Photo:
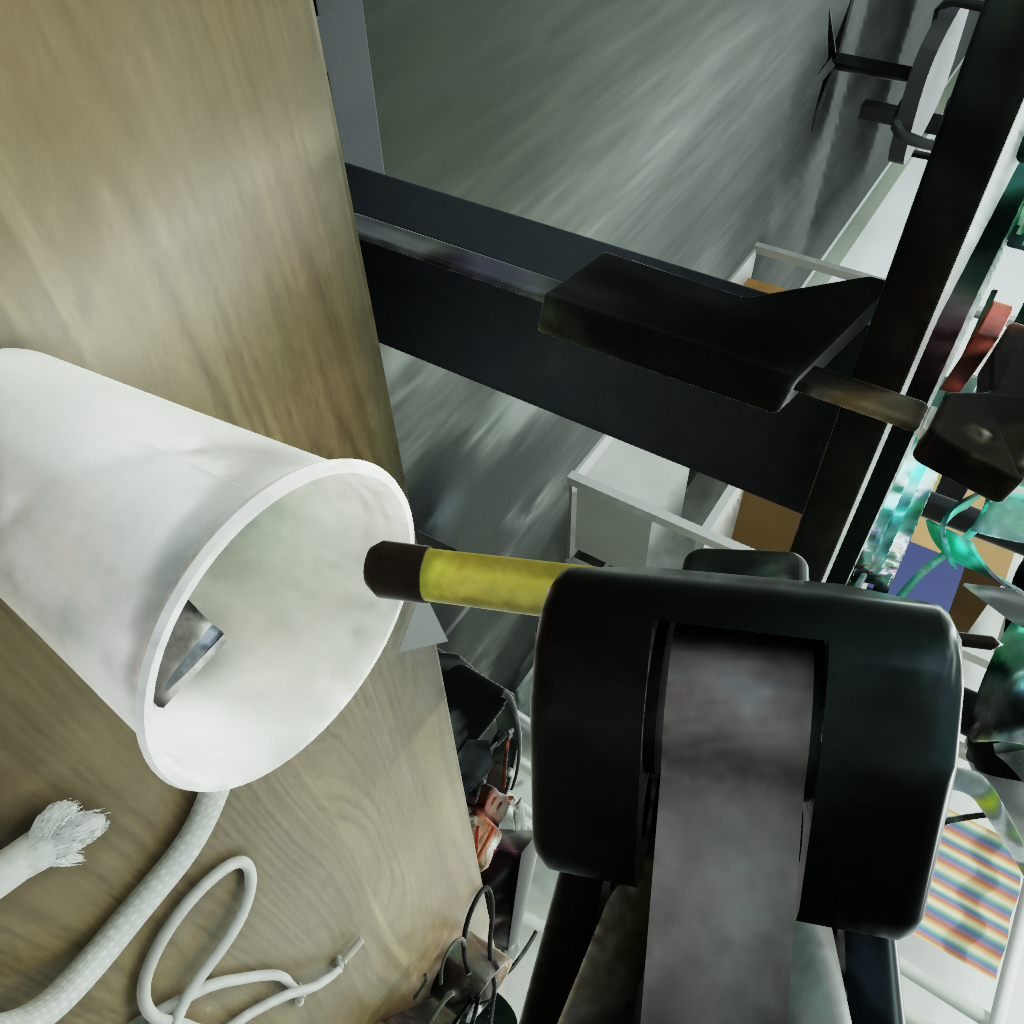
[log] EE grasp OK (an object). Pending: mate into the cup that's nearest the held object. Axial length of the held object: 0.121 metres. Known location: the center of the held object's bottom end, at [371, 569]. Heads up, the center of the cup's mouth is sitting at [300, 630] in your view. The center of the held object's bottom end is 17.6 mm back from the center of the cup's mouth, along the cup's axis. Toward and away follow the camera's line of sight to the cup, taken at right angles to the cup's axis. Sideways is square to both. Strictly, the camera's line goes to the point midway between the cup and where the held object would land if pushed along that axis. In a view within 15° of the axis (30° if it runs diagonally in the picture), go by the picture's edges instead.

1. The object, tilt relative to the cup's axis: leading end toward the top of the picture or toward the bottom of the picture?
down
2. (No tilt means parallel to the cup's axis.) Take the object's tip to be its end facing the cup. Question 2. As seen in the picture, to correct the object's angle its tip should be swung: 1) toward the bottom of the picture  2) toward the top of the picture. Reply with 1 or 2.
2
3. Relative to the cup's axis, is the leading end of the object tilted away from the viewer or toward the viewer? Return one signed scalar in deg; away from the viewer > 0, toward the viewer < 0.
-3
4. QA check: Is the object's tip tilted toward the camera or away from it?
The tip is tilted 3° toward the camera.
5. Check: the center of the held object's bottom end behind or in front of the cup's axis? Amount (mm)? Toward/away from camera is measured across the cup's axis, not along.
in front, 17.7 mm
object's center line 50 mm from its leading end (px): [600, 603]
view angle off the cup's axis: 60°
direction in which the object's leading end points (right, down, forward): [-0.96, -0.12, 0.25]
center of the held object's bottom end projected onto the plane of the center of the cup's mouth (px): [309, 536]
